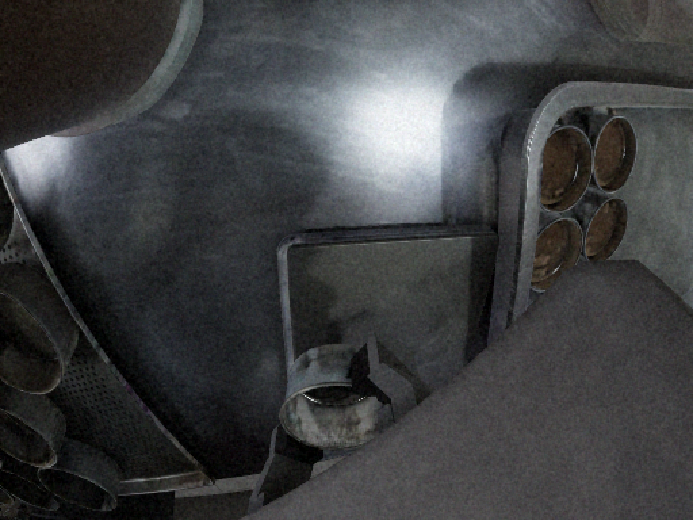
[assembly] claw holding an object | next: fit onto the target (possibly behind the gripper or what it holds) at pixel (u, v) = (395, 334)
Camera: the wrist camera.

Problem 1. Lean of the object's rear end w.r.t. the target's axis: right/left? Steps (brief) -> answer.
Leading end at [336, 376]
20 mm back along its center line: [336, 413]
If it were straight, that would be at [347, 412]
The difference has a component of 9.5 px left
At about 2.62 px/mm, that's 9.5 / 2.62 = 3.6 mm
Its rear end leans asin(3.6 / 20) = 10° that way, so its leading end points right
Answer: Left
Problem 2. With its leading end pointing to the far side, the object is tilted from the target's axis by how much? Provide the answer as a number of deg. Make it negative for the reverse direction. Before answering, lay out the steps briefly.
Leading end at [336, 376]
20 mm back along its center line: [336, 413]
If it were straight, that would be at [347, 412]
The difference has a component of 1.9 px to the near side
At about 1.59 px/mm, that's 1.9 / 1.59 = 1.2 mm
Its rear end leans asin(1.2 / 20) = 3° that way, so its leading end points to the far side
Answer: 3
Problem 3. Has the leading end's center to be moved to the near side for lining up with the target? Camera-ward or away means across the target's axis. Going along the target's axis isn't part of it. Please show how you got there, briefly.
Leading end at [336, 376], target at [395, 334]
Gap along the axis ≈ 22.5 mm
Pushed straight on, it lands at [326, 342]
Its miss has a component of 18.3 px to the near side
Scale that way ≈ 1.53 px/mm
Offset = 18.3 / 1.53 = 12.0 mm
Answer: No
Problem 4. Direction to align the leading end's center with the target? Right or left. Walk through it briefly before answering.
Leading end at [336, 376], target at [395, 334]
Gap along the axis ≈ 22.5 mm
Pushed straight on, it lands at [326, 342]
Its miss has a component of 67.0 px left
Scale that way ≈ 2.1 px/mm
Offset = 67.0 / 2.1 = 31.9 mm
Answer: Right
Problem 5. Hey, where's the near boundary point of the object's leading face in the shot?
[320, 343]
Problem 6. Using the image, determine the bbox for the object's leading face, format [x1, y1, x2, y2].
[290, 341, 382, 404]
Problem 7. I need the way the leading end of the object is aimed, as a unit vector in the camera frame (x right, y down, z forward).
[-0.03, -0.46, 0.89]
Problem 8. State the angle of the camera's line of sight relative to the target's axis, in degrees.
44 degrees
